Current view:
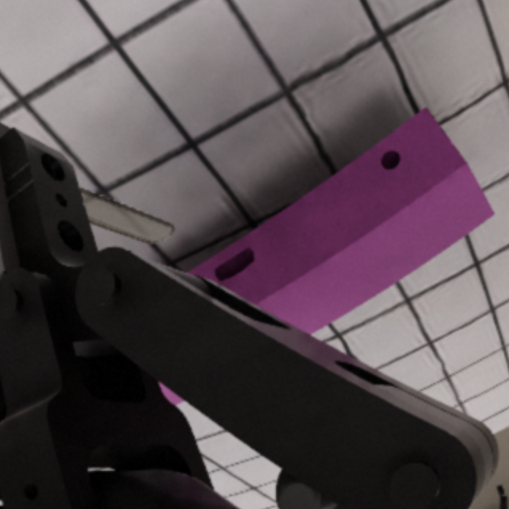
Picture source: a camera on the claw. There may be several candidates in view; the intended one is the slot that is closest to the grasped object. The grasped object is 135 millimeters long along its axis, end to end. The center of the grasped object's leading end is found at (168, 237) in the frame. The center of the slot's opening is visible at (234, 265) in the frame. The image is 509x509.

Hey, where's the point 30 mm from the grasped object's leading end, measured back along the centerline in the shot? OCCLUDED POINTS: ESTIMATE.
(103, 212)
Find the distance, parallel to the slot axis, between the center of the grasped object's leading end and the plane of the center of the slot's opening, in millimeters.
23 mm
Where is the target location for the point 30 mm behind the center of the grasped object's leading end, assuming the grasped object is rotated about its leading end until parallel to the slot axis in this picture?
(100, 203)
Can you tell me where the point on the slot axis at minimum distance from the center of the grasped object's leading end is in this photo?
(193, 246)
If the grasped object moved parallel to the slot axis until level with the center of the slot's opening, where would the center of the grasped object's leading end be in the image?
(210, 257)
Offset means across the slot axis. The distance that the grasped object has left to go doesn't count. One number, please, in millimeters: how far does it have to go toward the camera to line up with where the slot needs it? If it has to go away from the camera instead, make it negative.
+10 mm
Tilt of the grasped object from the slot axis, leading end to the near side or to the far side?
Far side
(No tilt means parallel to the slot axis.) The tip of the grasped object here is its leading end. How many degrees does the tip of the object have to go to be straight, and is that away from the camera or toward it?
5°, toward the camera
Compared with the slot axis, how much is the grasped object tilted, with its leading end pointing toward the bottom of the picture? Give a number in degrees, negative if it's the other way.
-3
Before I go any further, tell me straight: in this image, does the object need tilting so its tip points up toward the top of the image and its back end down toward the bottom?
No
